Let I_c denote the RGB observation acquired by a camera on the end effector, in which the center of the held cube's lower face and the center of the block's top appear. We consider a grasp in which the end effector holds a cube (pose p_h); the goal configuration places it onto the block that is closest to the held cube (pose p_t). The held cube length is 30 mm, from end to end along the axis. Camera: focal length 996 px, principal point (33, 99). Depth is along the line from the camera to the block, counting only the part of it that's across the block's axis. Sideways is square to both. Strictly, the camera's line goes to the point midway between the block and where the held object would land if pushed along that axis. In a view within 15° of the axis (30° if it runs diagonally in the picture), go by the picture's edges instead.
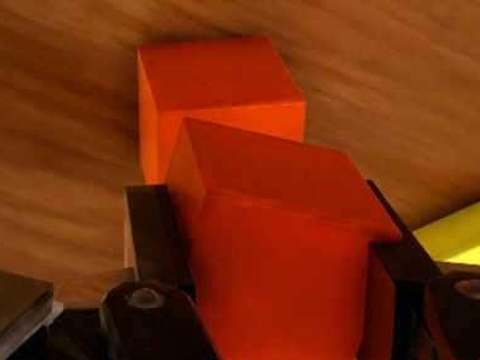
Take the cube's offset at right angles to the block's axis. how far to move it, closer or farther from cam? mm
farther, 8 mm
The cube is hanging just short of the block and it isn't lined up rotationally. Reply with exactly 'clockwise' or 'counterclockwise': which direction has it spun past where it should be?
clockwise
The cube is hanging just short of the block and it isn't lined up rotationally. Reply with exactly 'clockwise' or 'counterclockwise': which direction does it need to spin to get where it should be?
counterclockwise
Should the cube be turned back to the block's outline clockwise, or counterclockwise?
counterclockwise
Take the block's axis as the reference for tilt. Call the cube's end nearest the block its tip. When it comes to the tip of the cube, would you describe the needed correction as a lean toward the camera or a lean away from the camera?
Toward
